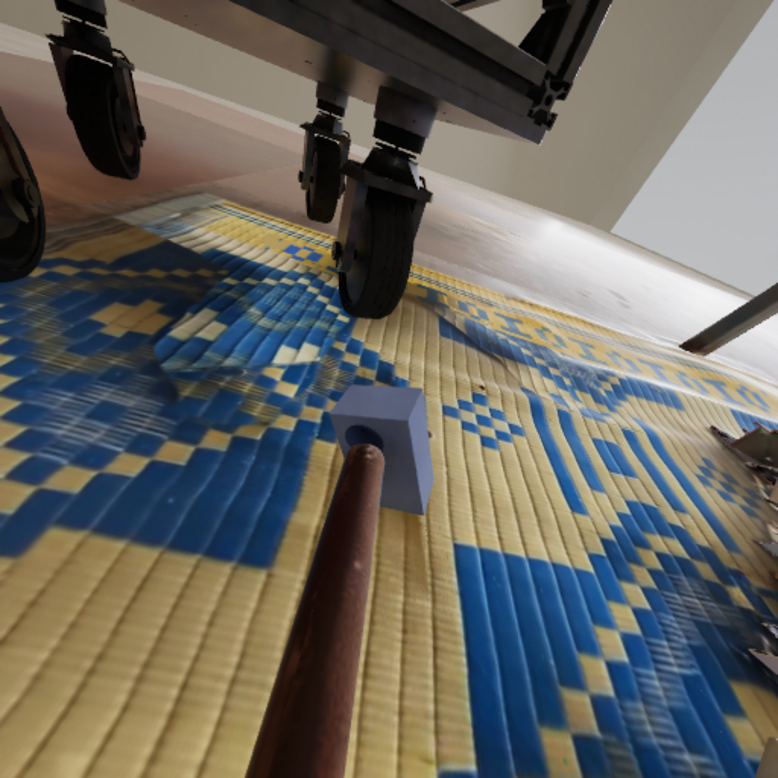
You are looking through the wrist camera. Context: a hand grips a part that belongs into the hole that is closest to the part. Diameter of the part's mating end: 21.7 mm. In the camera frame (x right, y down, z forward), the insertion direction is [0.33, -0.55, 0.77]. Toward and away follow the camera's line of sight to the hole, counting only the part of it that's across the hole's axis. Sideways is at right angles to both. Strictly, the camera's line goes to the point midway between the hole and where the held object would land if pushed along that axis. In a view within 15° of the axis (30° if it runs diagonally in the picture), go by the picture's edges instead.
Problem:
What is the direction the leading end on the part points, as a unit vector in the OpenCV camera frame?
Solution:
[0.08, -0.45, 0.89]
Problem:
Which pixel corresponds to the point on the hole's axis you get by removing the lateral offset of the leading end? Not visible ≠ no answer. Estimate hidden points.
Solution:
(355, 456)
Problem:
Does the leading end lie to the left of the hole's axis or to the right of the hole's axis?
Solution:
Right
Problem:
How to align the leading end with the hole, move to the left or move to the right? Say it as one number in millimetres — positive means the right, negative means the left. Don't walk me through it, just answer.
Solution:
-5.4
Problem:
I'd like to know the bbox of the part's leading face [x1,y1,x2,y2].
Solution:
[346, 442, 384, 472]
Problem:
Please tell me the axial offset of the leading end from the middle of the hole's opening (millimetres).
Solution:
12.2
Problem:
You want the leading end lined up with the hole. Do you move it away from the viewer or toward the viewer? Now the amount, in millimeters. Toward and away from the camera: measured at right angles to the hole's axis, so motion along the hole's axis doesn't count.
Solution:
3.1 mm away
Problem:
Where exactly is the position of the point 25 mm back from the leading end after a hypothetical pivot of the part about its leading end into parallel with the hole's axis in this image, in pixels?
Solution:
(345, 495)
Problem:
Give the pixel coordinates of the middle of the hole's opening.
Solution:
(364, 441)
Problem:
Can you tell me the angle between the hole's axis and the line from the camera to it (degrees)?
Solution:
50.5
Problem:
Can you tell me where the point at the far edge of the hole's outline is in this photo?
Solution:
(357, 452)
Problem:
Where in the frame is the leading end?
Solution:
(365, 457)
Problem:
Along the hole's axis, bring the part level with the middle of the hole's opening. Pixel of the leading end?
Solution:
(373, 442)
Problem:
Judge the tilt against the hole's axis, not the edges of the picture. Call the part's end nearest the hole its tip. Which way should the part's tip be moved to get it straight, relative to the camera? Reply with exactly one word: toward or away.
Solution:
toward
